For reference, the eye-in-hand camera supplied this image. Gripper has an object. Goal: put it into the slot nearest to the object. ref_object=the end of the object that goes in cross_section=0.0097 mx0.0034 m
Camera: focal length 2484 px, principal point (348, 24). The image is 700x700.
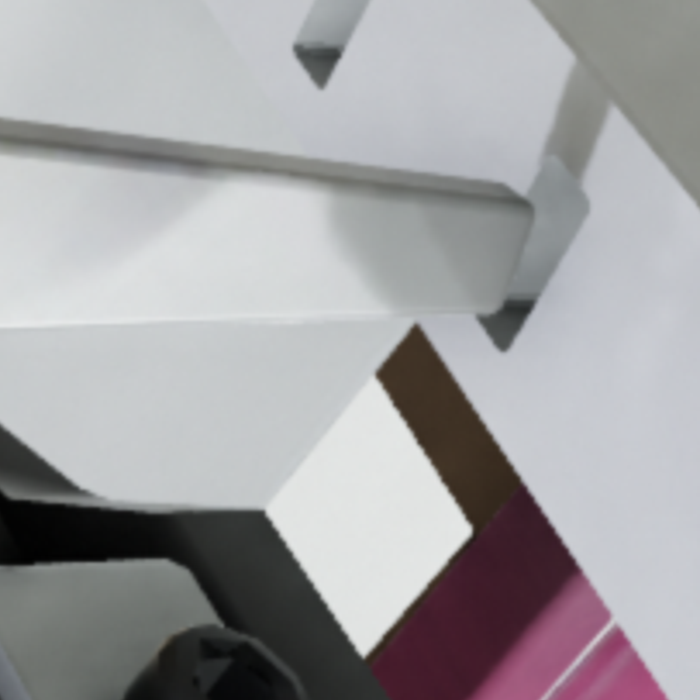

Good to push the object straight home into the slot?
No. Twist the object 15° clockwise, as seen from its rear end. Then guide it straight in.
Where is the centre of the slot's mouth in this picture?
(527, 254)
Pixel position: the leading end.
(508, 248)
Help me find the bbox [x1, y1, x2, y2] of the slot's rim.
[464, 149, 594, 358]
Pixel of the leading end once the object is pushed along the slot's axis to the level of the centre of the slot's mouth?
(530, 249)
